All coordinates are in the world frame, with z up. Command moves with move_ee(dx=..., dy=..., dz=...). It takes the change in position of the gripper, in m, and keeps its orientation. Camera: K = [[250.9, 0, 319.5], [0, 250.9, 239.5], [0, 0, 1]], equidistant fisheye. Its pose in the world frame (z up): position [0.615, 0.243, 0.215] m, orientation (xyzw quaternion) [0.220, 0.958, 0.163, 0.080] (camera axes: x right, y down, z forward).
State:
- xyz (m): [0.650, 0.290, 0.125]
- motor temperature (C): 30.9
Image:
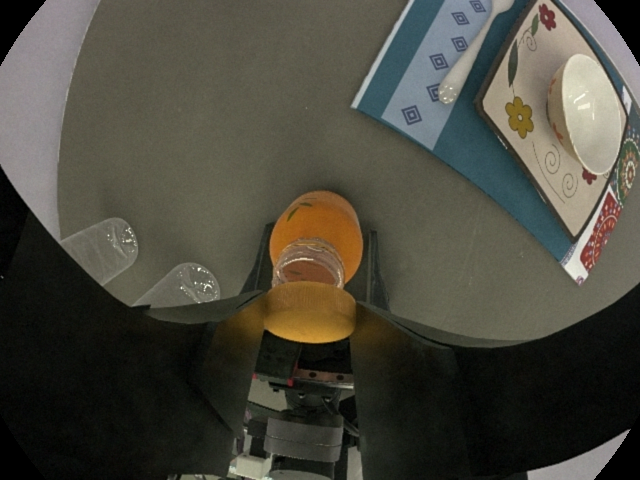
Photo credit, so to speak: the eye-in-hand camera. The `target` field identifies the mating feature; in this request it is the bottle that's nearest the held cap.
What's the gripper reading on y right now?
0.290 m
